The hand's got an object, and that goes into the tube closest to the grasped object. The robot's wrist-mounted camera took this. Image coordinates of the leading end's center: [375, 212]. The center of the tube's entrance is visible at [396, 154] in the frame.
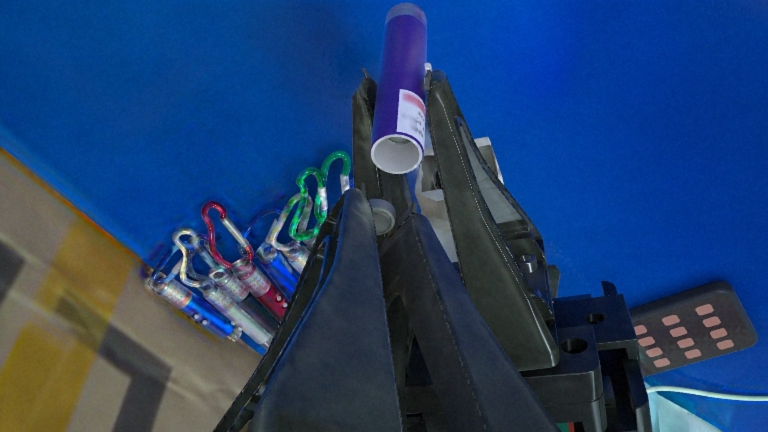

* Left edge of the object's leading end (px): [356, 212]
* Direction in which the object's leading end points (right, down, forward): [-0.01, -0.68, 0.74]
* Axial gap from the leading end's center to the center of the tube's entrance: 17 mm
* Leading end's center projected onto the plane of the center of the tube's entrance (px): [379, 163]

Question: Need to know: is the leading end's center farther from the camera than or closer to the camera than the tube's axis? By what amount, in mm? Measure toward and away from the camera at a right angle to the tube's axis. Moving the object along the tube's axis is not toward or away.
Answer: 3 mm farther

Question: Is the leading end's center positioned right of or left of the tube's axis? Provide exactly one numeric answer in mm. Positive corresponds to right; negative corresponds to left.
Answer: -4
